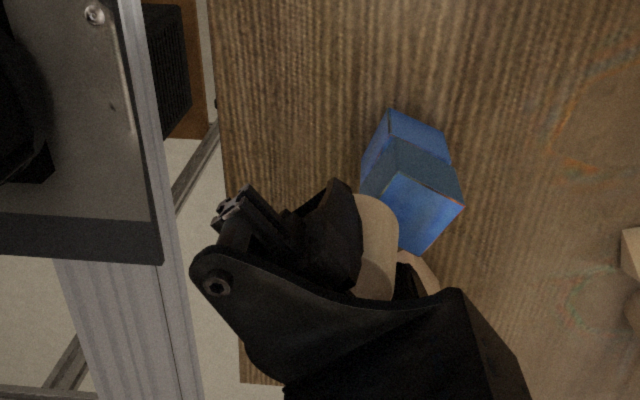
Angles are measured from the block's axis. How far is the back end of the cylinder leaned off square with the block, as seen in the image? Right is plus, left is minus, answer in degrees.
-5°
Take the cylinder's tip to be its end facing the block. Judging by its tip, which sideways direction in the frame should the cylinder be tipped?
Left
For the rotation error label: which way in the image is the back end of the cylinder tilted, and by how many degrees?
Left, 5°
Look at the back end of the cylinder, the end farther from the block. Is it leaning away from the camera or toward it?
Away
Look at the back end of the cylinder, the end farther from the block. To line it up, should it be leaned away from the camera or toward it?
Toward it
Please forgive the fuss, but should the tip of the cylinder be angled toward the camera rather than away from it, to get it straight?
No
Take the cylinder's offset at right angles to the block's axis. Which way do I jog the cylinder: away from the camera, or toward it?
away
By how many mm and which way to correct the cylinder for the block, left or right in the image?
19 mm right
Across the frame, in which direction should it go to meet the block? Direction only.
right
